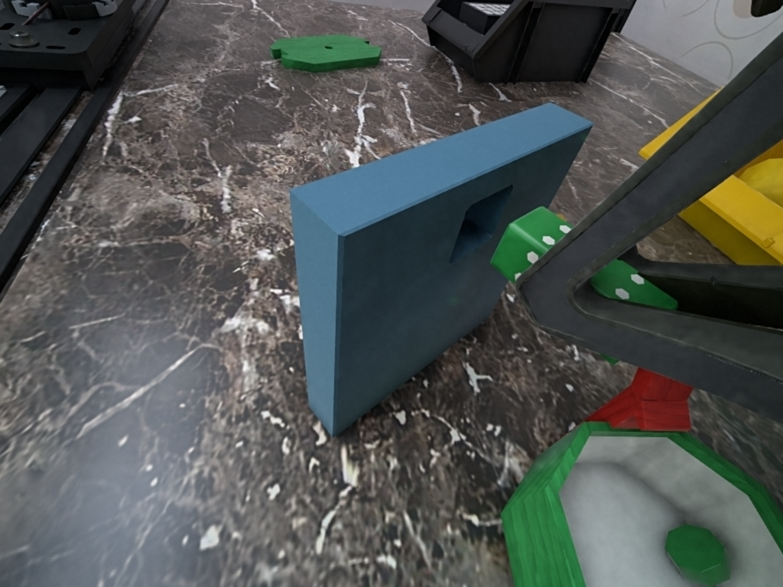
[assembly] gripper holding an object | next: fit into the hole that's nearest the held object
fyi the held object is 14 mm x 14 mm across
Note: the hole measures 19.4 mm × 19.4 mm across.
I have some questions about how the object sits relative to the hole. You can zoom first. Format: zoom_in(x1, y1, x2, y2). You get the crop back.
zoom_in(380, 120, 590, 330)
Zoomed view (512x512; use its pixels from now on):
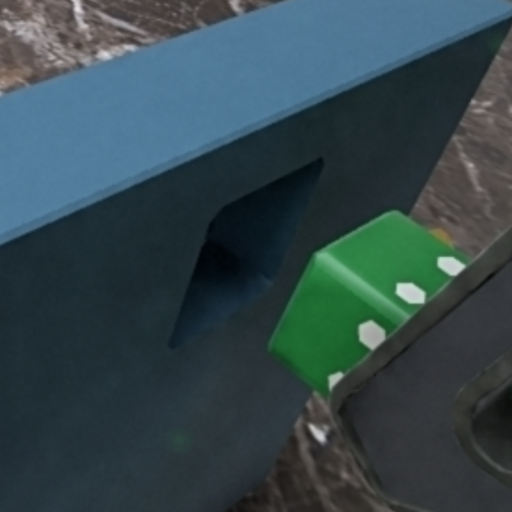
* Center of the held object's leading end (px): [326, 279]
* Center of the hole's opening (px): [245, 256]
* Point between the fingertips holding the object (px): [424, 406]
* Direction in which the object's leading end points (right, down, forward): [-0.64, -0.65, 0.41]
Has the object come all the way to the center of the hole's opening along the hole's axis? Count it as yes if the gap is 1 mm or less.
No
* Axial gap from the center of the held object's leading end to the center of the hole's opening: 9.2 mm
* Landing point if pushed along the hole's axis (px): [257, 231]
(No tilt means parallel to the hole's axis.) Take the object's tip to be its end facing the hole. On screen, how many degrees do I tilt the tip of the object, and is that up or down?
2.3°, down
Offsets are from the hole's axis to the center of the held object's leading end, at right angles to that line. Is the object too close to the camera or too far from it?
Too close
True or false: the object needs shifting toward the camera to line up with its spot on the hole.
False
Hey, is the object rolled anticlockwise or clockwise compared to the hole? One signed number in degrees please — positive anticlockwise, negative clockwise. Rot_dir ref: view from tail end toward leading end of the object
0.9
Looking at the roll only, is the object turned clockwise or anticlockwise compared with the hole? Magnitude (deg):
0.9° anticlockwise
